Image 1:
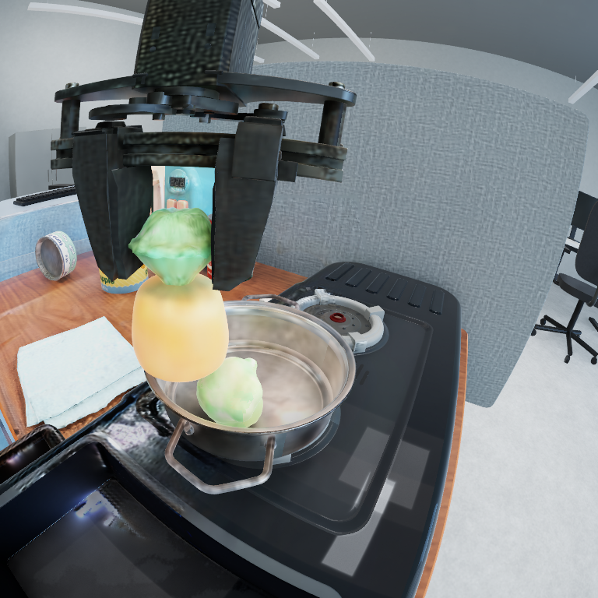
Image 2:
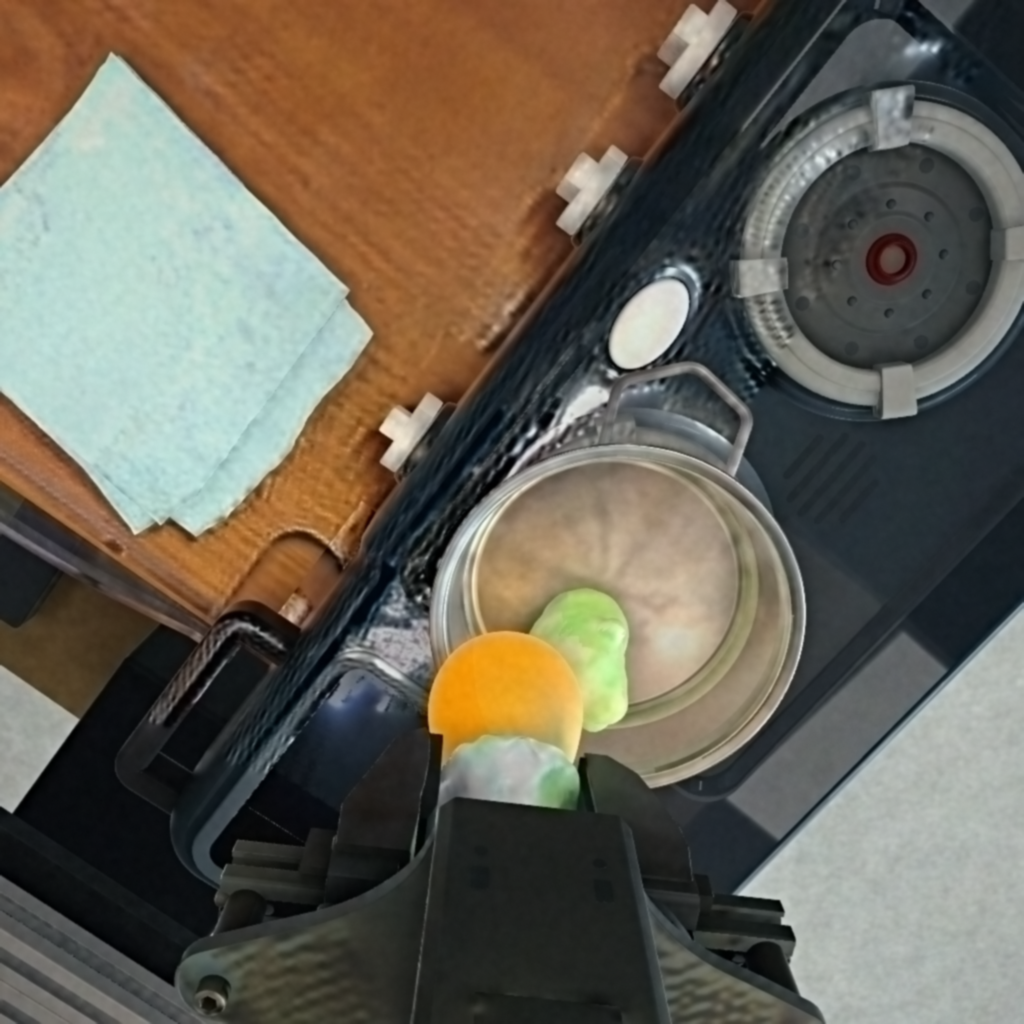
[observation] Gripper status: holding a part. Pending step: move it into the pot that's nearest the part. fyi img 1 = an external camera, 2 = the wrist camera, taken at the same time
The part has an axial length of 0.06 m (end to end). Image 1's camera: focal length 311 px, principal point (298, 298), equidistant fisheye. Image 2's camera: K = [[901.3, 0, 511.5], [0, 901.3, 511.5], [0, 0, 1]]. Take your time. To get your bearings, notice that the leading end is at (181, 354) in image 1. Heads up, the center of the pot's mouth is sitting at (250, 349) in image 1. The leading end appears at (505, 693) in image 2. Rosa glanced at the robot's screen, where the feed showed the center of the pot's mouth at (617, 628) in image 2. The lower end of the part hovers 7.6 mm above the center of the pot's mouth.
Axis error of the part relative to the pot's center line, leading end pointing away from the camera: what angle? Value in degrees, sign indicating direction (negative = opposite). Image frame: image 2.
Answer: -0.8

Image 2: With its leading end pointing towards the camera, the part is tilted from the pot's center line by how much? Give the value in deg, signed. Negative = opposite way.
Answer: 0.8

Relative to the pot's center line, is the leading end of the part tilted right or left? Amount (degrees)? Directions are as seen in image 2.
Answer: 1.1 deg left

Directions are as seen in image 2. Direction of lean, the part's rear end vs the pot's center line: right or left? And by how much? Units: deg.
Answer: 1.1 deg right

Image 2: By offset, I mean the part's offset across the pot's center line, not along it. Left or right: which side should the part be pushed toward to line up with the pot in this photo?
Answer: right

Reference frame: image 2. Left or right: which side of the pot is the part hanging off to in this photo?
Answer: left

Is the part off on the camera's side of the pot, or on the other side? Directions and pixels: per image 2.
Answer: the other side

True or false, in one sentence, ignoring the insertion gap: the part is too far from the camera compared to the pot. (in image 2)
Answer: True, it is too far from the camera.
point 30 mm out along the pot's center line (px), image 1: (253, 291)
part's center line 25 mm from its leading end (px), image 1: (178, 300)
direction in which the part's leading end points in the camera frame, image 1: [-0.14, 0.88, 0.45]
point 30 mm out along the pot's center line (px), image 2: (629, 679)
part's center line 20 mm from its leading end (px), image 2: (505, 733)
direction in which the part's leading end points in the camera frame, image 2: [-0.01, -0.29, 0.96]
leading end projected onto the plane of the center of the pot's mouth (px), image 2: (506, 680)
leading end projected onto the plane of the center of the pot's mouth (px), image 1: (183, 368)

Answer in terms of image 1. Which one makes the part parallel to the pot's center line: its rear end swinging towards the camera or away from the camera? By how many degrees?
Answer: 0.8 deg away
